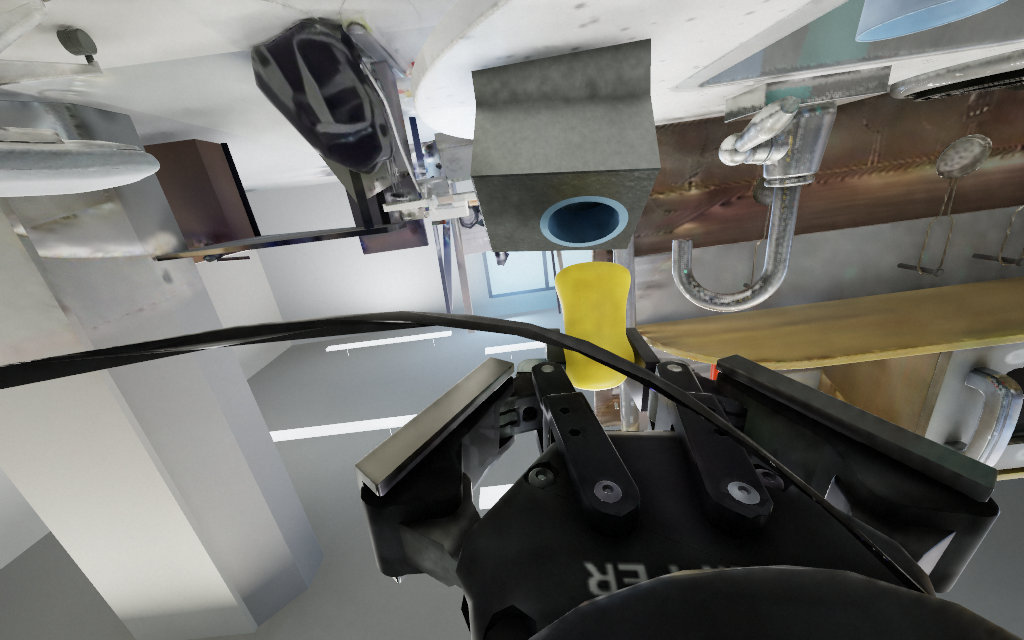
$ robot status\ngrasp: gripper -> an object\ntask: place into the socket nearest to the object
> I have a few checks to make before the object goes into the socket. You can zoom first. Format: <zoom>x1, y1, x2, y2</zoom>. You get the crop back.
<zoom>460, 190, 720, 450</zoom>
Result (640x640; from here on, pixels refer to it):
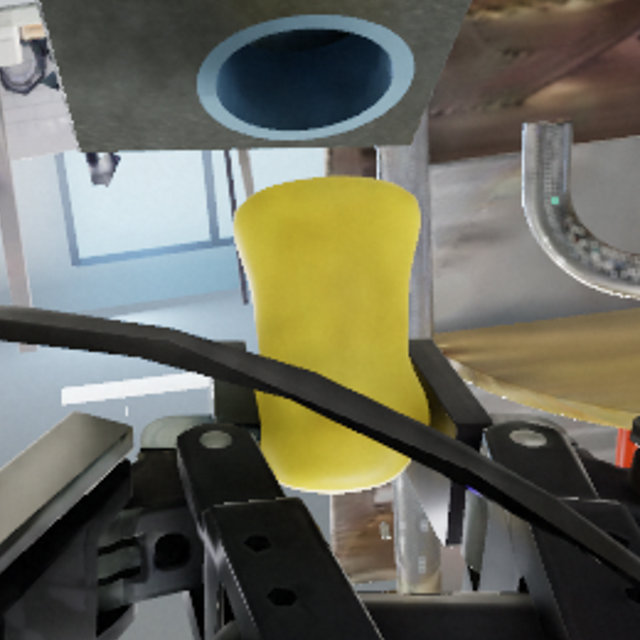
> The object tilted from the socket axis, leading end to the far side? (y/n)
No
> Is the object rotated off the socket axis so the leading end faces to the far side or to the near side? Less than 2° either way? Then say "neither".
Near side
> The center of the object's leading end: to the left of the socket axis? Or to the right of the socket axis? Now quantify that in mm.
2.7 mm right
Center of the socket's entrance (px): (302, 83)
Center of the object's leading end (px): (322, 205)
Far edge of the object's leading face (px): (323, 233)
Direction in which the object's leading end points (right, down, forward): [0.00, -0.98, 0.21]
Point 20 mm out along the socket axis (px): (306, 174)
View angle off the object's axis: 71°
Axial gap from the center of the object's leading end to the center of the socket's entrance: 26.6 mm
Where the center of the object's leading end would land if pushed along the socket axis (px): (316, 83)
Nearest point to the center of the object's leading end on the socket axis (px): (307, 206)
